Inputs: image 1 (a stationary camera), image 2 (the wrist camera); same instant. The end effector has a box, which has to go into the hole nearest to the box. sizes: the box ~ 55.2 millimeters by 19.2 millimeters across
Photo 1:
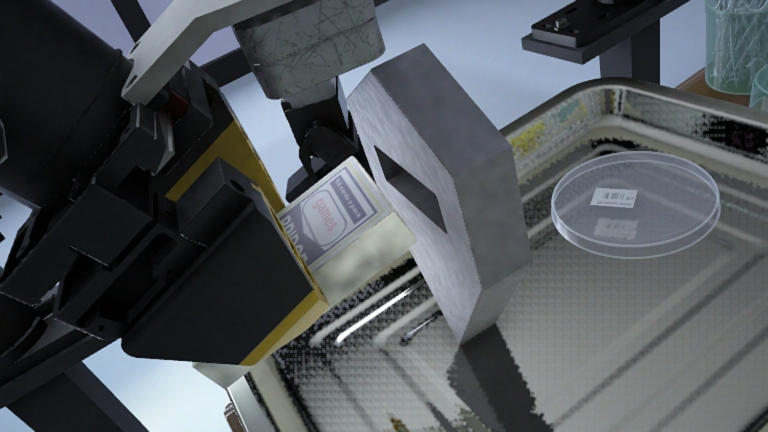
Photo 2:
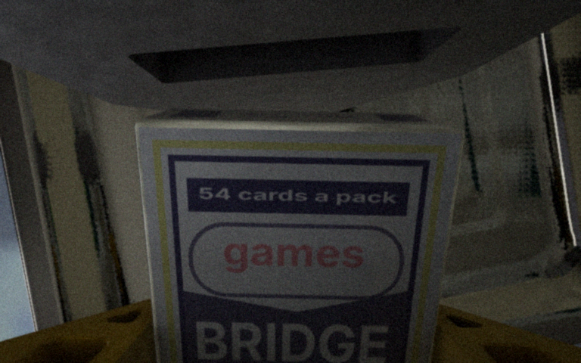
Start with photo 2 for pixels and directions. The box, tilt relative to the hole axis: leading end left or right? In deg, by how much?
7° right

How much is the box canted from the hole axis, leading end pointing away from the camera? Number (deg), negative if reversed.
-15

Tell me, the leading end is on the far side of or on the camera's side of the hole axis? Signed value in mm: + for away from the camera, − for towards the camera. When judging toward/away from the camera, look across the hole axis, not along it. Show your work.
Photo 2: leading end at [298, 115], hole at [294, 58]
Photo 1: leading end at [383, 194], hole at [408, 186]
Let g be the gap along the axis, d the offset away from photo 2's camera, and s the offset to the right in photo 2
s ≈ -0.1 mm
In photo 2 it looks 10.2 mm out along the axis: 0.96 g + 0.28 d = 10.2
In photo 1 it looks -2.1 mm across the axis (down is positive): 0.85 d + 0.53 s = -2.1
Solving: g = 11.3 mm, d = -2.4 mm
Answer: -2.4

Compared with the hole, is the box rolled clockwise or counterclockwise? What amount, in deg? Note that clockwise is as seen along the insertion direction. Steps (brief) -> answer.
Across its leading end, its midline runs from [151, 112] to [446, 118]
Matched to the hole, that would run from [149, 113] to [444, 118]
So it's rolled about 2° counterclockwise
Answer: 2° counterclockwise
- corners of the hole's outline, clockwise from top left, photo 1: [373, 143], [436, 194], [448, 235], [385, 180]
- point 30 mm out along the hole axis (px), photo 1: [347, 219]
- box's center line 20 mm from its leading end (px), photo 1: [346, 223]
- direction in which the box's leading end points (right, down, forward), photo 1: [0.79, -0.61, -0.03]
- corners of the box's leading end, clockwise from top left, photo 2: [130, 119], [167, 107], [429, 113], [468, 126]
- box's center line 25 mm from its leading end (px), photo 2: [295, 238]
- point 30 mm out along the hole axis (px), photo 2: [307, 213]
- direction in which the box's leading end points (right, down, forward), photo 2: [0.02, -0.96, -0.28]
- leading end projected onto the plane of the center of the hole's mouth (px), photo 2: [293, 54]
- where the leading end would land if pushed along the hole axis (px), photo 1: [406, 181]
